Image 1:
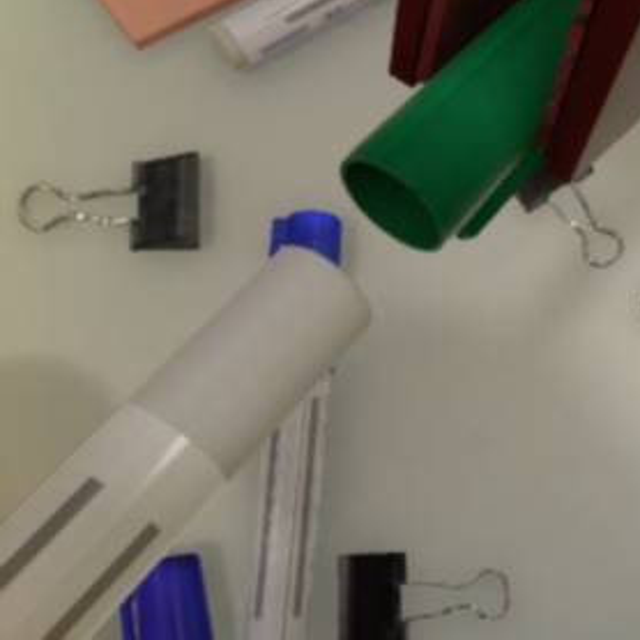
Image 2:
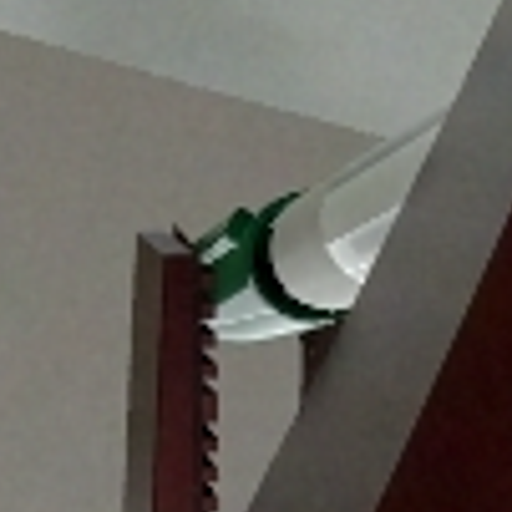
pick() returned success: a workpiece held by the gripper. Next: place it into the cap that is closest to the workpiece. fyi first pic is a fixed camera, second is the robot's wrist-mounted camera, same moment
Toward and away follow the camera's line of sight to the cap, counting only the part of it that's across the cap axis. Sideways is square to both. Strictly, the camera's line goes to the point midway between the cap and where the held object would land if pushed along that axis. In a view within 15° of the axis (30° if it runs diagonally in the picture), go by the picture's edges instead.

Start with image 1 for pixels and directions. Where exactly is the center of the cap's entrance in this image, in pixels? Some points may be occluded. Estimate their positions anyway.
x=391, y=205
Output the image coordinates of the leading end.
x=329, y=283
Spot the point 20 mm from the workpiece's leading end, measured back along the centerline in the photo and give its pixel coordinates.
x=202, y=416
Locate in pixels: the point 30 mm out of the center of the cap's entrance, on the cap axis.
x=212, y=389
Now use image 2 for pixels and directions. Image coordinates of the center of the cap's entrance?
x=312, y=256
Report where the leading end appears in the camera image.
x=328, y=250
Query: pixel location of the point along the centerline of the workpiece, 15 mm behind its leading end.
x=364, y=233
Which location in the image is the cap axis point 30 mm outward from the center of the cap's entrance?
x=385, y=215
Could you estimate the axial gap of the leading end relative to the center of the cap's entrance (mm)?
13.2
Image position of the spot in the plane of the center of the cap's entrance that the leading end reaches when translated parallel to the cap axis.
x=299, y=266
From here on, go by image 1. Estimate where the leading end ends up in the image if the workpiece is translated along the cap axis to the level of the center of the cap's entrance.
x=402, y=207
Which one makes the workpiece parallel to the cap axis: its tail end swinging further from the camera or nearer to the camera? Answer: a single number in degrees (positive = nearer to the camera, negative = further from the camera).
-1.2
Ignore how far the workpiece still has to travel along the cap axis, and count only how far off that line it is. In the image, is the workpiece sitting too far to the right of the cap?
Yes
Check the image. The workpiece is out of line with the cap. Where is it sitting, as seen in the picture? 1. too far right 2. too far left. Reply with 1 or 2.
1
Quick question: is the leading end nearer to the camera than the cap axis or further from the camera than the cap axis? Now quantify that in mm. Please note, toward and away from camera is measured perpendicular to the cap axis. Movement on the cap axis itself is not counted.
1.7 mm nearer
